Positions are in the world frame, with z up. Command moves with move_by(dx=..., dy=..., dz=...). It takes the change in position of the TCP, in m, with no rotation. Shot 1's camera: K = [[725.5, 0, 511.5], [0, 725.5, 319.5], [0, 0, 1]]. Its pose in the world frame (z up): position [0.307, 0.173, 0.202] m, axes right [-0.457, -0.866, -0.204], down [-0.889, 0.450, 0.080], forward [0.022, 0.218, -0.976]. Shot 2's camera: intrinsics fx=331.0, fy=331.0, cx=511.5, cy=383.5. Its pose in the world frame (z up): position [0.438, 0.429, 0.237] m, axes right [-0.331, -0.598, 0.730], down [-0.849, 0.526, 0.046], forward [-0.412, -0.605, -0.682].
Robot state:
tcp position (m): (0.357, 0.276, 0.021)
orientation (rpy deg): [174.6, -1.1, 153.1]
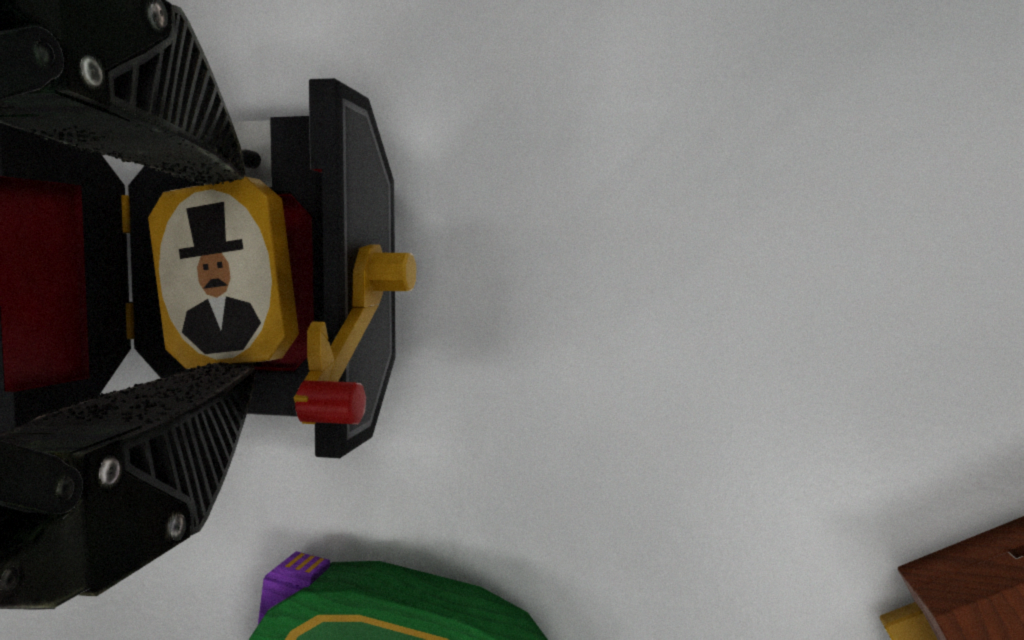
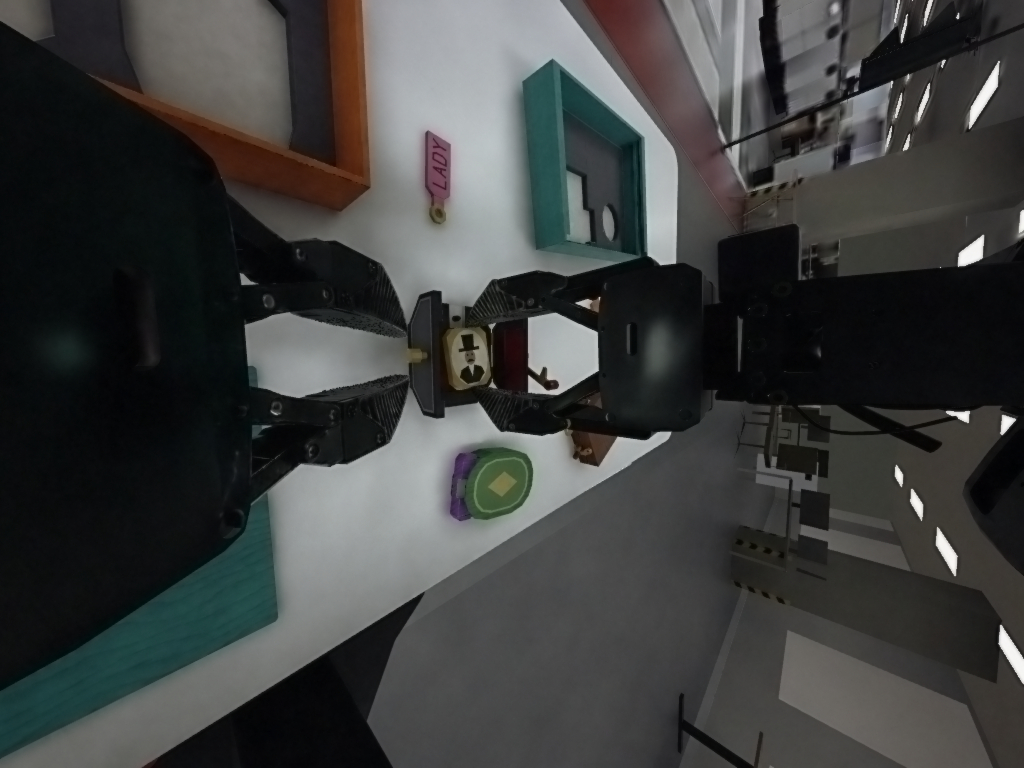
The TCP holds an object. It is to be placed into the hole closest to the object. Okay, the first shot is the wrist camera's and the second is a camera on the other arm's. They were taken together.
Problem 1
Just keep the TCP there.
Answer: move_by(dx=0.000, dy=0.000, dz=0.000)
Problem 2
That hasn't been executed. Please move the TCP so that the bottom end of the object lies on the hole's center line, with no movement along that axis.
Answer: move_by(dx=-0.002, dy=0.002, dz=0.000)
